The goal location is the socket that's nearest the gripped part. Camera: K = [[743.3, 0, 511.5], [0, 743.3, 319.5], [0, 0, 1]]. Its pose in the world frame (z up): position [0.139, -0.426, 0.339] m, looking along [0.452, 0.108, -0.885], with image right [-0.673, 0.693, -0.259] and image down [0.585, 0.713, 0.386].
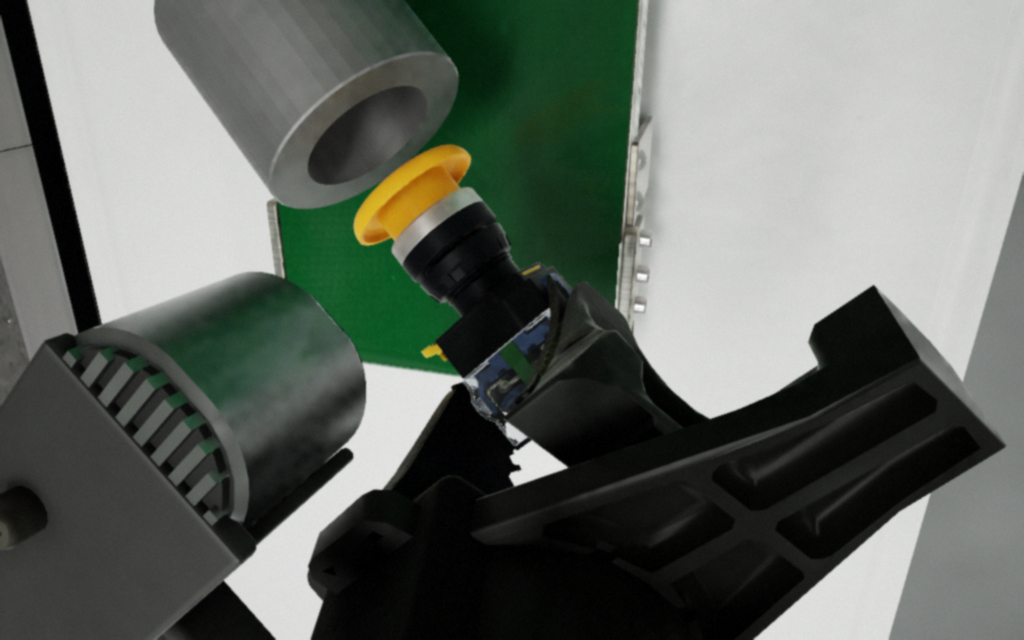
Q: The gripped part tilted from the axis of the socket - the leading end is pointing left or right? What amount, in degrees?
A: 2° left

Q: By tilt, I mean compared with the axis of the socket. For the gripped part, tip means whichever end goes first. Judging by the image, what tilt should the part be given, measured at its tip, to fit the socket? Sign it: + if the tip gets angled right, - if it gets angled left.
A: 2°

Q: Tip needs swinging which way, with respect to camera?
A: Away from the camera.

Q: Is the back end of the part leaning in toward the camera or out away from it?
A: away

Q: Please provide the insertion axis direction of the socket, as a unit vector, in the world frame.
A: [0.00, -0.96, -0.28]

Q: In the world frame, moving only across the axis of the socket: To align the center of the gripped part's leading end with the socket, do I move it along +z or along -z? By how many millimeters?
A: 0.0 mm

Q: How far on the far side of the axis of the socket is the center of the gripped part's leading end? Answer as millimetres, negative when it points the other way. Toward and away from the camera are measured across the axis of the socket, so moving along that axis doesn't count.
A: 0.1
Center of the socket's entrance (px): (369, 137)
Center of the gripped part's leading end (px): (403, 184)
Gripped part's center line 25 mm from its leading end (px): (460, 256)
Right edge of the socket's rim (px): (425, 95)
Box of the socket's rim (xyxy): [307, 85, 427, 184]
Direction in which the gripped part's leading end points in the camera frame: [-0.62, -0.78, 0.07]
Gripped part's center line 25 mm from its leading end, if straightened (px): (457, 256)
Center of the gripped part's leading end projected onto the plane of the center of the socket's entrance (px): (369, 138)
